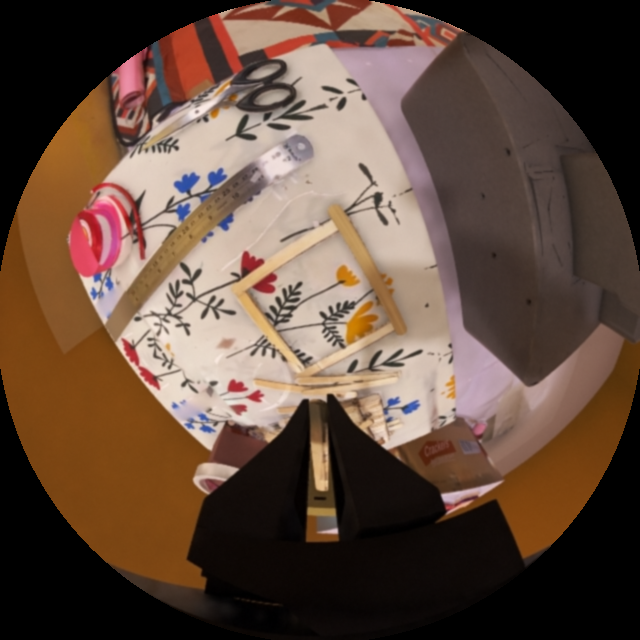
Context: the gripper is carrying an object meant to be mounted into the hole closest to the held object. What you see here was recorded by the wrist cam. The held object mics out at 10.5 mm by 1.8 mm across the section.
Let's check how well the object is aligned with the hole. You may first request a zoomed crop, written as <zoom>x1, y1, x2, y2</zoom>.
<zoom>280, 440, 380, 540</zoom>
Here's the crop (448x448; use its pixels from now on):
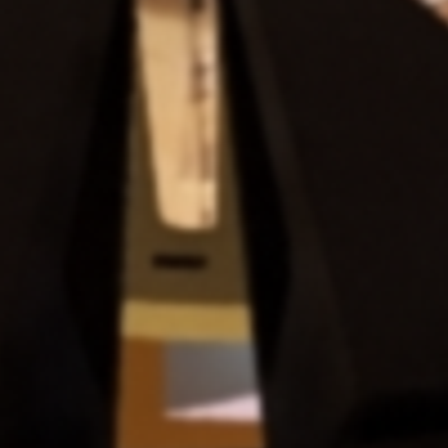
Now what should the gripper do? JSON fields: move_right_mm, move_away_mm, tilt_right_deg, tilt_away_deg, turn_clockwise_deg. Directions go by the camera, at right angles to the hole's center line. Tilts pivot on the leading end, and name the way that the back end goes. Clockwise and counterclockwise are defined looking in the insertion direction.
{"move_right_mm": 1.2, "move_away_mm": 3.3, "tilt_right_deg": 7, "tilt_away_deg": 5, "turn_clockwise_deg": -9}
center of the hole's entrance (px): (180, 262)
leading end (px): (188, 224)
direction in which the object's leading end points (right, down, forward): [0.02, 0.90, 0.43]
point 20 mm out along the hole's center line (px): (192, 231)
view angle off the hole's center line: 22 degrees
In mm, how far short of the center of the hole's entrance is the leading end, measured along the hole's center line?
Hard to tell at this size: about 21 to 46 mm. A closer look would help.
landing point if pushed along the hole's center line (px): (170, 272)
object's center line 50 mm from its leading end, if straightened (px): (229, 111)
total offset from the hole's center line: 3.5 mm
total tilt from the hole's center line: 9 degrees
